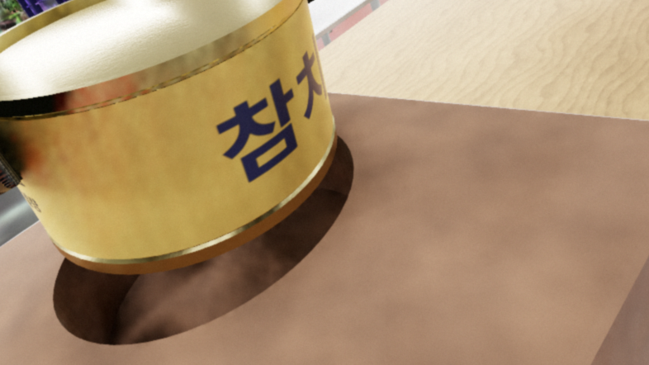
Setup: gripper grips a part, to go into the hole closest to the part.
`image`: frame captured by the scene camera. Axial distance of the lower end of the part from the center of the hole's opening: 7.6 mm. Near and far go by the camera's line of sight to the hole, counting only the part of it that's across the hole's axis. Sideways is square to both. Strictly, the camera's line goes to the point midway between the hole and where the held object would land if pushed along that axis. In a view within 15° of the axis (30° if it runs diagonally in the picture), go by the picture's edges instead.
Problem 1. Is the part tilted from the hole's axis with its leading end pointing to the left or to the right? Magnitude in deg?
5° left
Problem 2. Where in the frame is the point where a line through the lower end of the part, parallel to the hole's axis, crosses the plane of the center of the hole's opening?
(206, 182)
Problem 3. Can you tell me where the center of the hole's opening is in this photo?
(202, 207)
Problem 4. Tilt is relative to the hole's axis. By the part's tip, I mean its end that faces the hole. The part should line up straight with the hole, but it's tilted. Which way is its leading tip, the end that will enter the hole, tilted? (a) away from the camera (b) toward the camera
a
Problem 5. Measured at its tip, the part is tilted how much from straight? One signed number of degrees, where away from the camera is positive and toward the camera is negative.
+8°
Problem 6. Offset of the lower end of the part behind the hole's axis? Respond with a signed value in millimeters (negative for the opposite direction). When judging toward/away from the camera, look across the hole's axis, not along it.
11
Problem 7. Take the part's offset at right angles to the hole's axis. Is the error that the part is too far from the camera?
Yes
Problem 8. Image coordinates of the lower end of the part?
(193, 159)
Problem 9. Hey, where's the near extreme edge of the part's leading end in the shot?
(241, 245)
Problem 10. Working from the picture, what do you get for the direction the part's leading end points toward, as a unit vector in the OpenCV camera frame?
[0.23, 0.83, 0.51]
